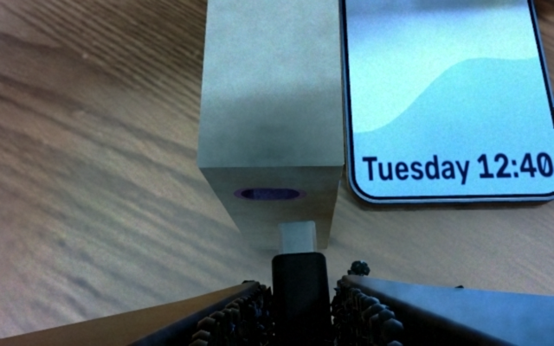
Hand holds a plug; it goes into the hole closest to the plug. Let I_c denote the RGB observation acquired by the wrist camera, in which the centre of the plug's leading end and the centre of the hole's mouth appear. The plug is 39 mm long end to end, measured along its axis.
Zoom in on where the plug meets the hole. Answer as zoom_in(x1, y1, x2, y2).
zoom_in(160, 86, 420, 346)
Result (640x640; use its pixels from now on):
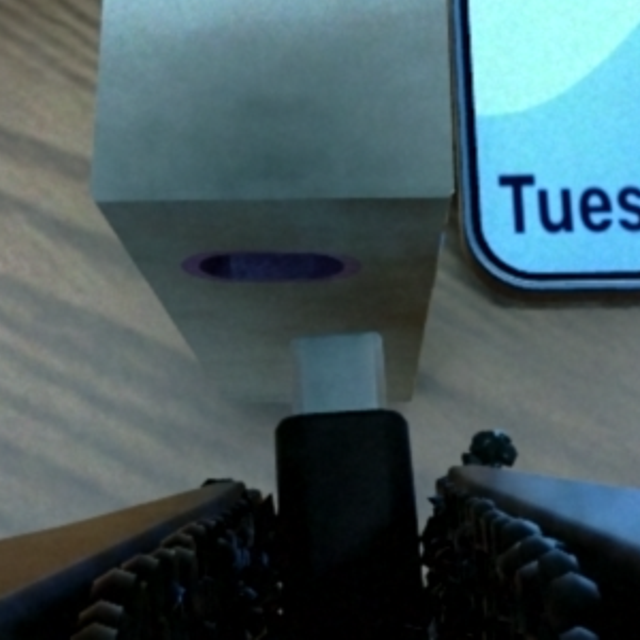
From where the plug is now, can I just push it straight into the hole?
Not yet. Tilt the plug's back end 3 deg left and 6 deg away from the camera, pivoting on its leading end. Shift the plug 5.7 mm left and 3.1 mm toward the camera. Then guide it straight in.
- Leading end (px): [334, 337]
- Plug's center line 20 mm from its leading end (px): [350, 565]
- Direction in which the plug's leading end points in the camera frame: [-0.05, -0.91, 0.42]
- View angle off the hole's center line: 73 deg
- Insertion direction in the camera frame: [0.01, -0.94, 0.33]
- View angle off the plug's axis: 71 deg
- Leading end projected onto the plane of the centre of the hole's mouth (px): [334, 277]
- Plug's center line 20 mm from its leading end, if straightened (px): [335, 567]
